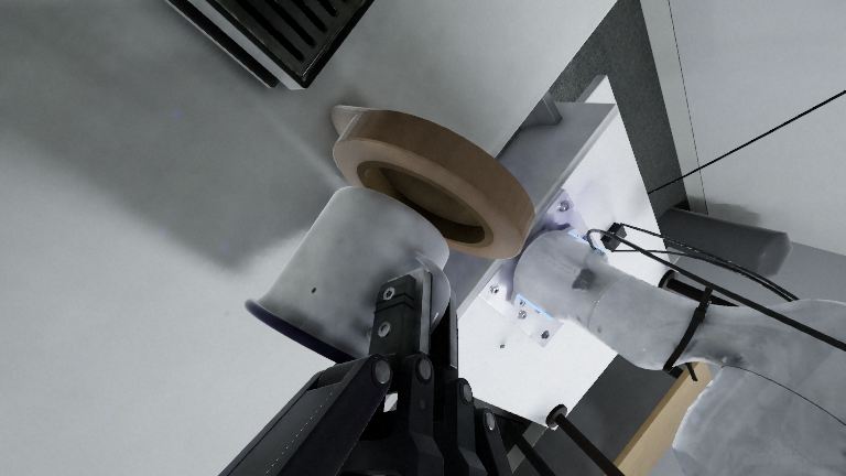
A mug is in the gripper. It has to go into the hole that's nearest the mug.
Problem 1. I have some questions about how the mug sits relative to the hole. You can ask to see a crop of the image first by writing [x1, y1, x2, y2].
[200, 80, 550, 430]
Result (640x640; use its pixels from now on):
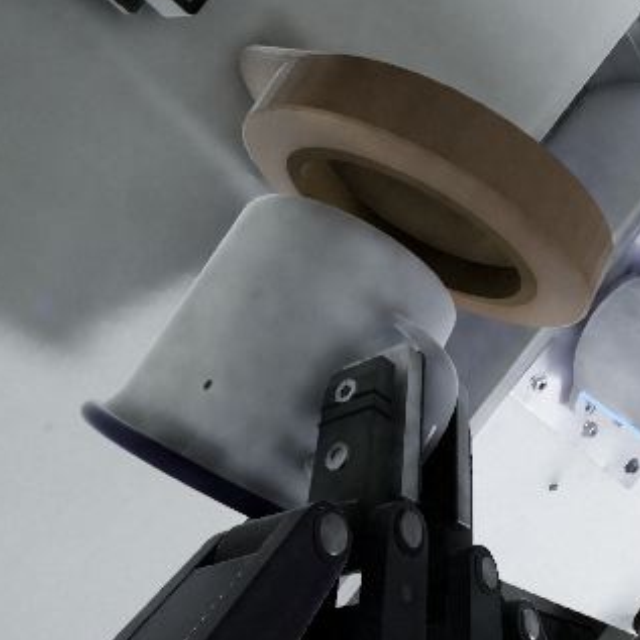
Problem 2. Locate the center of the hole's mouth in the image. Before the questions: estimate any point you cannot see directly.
[408, 236]
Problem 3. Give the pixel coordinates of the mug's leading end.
[355, 261]
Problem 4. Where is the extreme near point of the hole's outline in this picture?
[435, 198]
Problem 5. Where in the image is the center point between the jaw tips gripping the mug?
[404, 377]
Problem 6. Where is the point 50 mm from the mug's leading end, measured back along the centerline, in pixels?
[280, 390]
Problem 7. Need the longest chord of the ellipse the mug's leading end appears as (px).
224 px
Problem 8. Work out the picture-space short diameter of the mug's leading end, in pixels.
74 px
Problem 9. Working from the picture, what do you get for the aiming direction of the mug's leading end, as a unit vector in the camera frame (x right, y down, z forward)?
[0.44, -0.83, 0.33]
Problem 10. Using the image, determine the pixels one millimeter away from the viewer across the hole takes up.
0.9
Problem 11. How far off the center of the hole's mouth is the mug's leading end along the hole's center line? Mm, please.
15.0 mm
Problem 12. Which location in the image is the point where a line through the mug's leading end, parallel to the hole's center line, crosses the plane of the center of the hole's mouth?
[376, 226]
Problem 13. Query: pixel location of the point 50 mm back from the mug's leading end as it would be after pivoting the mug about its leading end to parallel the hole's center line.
[280, 391]
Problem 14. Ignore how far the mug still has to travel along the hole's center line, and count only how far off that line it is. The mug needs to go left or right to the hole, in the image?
Right
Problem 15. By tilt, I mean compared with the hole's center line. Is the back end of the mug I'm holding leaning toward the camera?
Yes.
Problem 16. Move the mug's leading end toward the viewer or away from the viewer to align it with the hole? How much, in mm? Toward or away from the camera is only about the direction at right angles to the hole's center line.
Can't tell exactly from this view: somewhere between 16.0 mm toward and 6.0 mm toward. A closer look or another angle would help.
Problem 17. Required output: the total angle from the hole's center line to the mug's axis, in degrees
6 degrees
